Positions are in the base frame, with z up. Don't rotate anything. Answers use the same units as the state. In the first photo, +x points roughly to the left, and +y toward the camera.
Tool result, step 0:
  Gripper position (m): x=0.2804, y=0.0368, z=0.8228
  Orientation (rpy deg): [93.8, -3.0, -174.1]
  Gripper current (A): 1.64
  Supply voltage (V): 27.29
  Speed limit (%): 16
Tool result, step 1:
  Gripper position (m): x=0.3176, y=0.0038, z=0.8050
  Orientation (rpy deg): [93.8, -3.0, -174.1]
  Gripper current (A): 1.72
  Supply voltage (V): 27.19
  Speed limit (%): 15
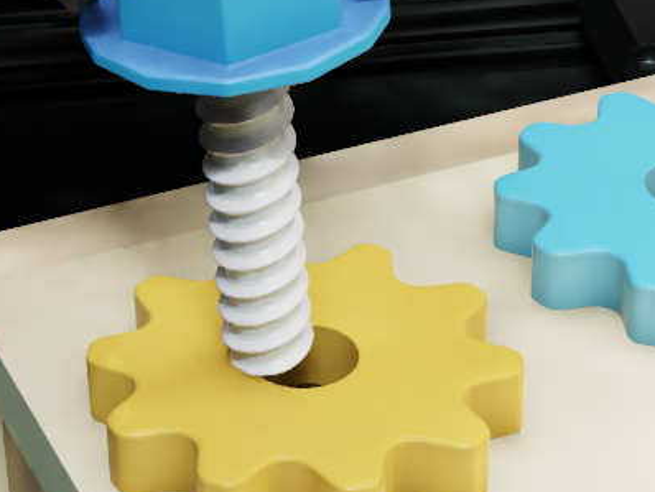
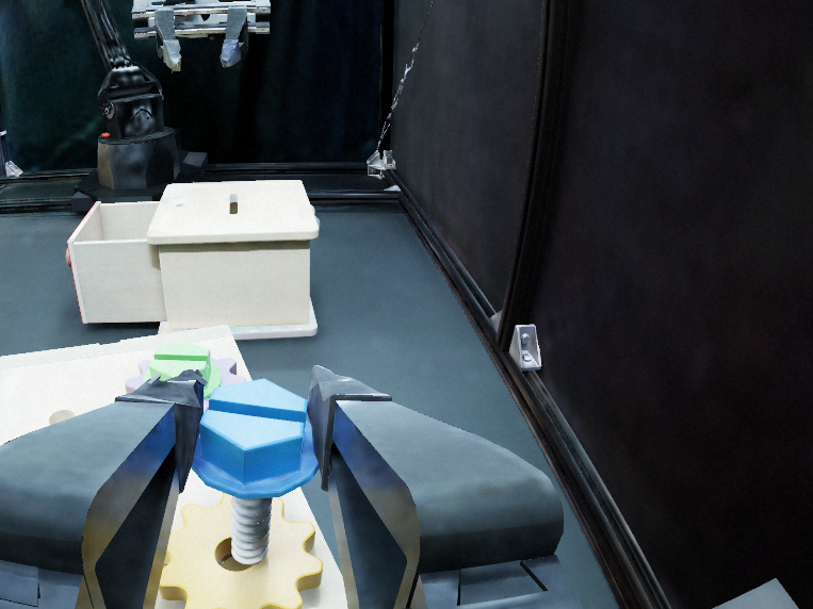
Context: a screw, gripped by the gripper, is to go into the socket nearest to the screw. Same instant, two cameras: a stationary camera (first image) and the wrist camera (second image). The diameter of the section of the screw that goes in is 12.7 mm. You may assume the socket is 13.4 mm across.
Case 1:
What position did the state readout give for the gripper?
x=0.3176, y=0.0038, z=0.8050
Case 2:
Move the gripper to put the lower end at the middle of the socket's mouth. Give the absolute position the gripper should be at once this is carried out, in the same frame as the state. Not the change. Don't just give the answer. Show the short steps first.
Now at x=0.3176, y=0.0038, z=0.8050
Move by x=-0.0041, y=-0.0006, z=-0.0009
x: 0.3176 - 0.0041 = 0.3135
y: 0.0038 - 0.0006 = 0.0032
z: 0.8050 - 0.0009 = 0.8041
Answer: x=0.3135, y=0.0032, z=0.8041
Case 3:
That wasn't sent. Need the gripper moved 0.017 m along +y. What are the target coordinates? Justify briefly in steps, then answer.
Now at x=0.3176, y=0.0038, z=0.8050
Move by x=0.0000, y=0.0170, z=0.0000
x: 0.3176 + 0.0000 = 0.3176
y: 0.0038 + 0.0170 = 0.0208
z: 0.8050 + 0.0000 = 0.8050
Answer: x=0.3176, y=0.0208, z=0.8050
